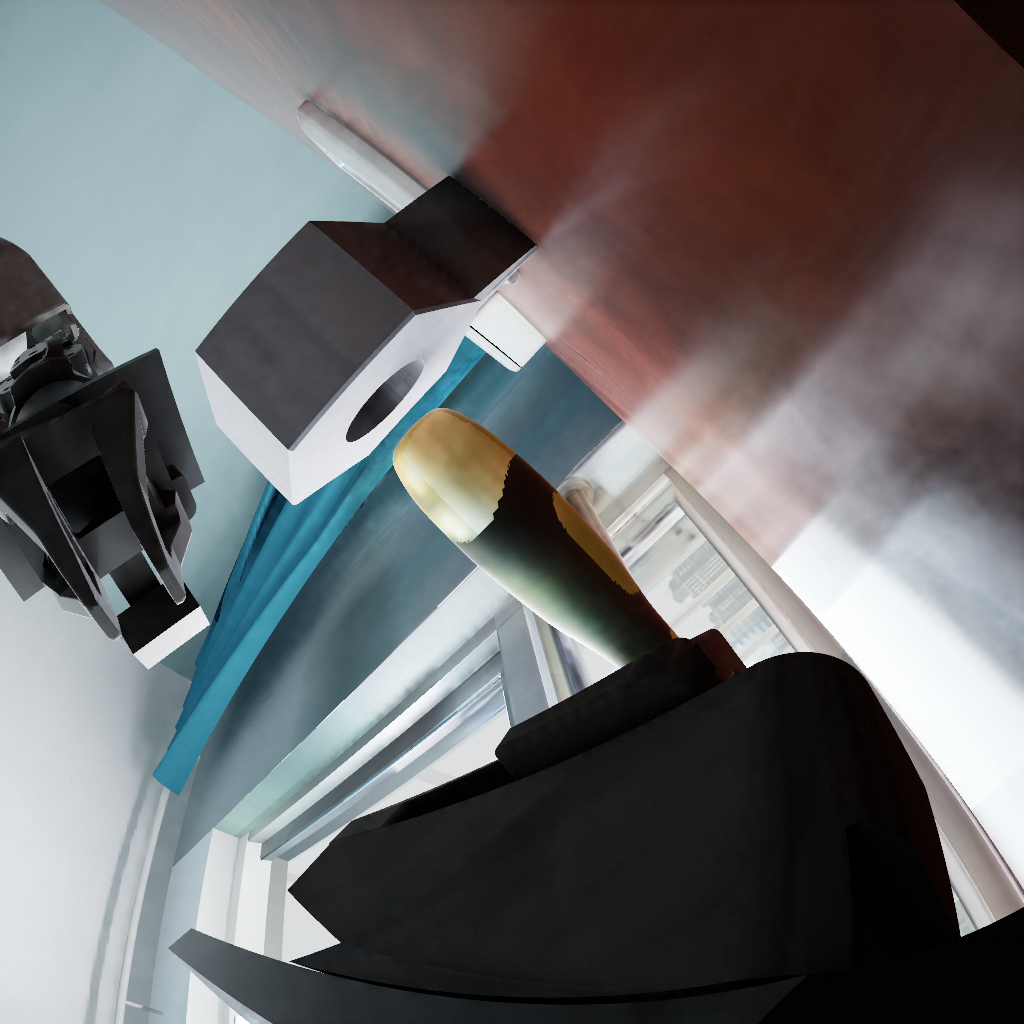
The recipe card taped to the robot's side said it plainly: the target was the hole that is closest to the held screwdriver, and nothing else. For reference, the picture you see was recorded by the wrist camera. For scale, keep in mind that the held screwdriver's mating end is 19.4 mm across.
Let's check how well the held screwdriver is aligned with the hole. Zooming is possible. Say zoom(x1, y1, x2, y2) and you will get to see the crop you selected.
zoom(260, 260, 690, 690)
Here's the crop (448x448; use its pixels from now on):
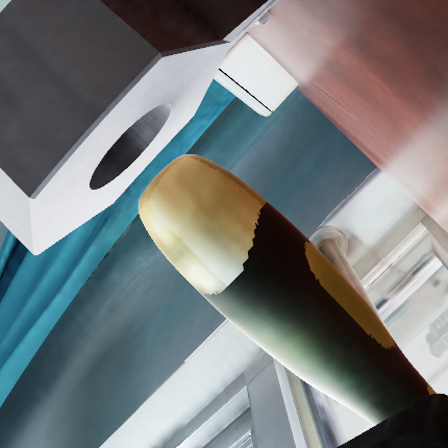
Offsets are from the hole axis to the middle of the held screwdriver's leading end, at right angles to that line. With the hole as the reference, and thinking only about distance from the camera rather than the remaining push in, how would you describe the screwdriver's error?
Further from the camera than the target
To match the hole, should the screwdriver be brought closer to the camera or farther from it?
Closer
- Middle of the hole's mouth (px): [130, 147]
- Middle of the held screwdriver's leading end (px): [157, 175]
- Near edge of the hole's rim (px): [119, 136]
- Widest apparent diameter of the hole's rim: 116 px
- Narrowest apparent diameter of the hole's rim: 27 px
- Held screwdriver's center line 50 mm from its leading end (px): [354, 358]
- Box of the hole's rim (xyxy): [89, 103, 171, 190]
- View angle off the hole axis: 76°
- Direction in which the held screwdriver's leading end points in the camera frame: [-0.73, -0.68, -0.10]
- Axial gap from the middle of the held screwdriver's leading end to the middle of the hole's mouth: 6.3 mm
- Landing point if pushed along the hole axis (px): [132, 152]
